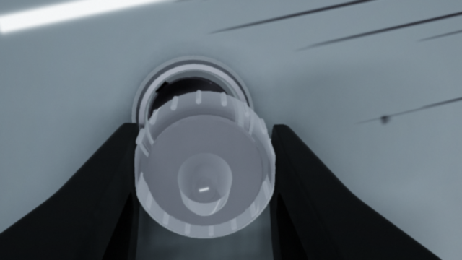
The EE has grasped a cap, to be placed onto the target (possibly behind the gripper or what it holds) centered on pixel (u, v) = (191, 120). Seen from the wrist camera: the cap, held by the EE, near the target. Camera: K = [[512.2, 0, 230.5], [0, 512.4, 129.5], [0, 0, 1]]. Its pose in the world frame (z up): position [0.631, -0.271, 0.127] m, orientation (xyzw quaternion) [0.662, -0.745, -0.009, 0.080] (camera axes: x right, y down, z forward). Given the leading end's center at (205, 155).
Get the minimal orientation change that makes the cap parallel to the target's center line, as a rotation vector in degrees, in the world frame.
[5, 10, 0]
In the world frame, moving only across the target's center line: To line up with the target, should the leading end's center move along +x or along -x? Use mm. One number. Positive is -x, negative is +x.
-7.9
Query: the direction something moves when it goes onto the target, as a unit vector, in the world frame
[0.00, 0.00, -1.00]
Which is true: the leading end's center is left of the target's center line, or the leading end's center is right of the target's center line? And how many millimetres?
2.9 mm right
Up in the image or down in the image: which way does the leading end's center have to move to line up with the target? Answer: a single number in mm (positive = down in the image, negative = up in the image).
-7.6
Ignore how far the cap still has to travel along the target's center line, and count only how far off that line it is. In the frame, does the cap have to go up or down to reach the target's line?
It has to go up in the frame.
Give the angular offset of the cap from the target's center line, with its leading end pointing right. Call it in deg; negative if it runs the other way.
+3.4
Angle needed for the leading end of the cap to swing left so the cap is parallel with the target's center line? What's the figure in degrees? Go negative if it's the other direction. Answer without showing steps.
+3.4
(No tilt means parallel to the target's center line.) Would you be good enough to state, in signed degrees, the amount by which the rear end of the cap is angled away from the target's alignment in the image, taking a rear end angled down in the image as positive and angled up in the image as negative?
+10.7°
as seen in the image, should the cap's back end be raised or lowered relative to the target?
it should be raised.
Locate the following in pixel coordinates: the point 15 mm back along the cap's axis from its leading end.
(204, 182)
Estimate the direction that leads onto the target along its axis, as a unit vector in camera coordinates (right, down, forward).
[-0.11, -0.12, 0.99]
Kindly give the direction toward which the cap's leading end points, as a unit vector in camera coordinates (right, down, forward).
[-0.05, -0.30, 0.95]
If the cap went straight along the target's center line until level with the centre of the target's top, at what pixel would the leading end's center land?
(204, 153)
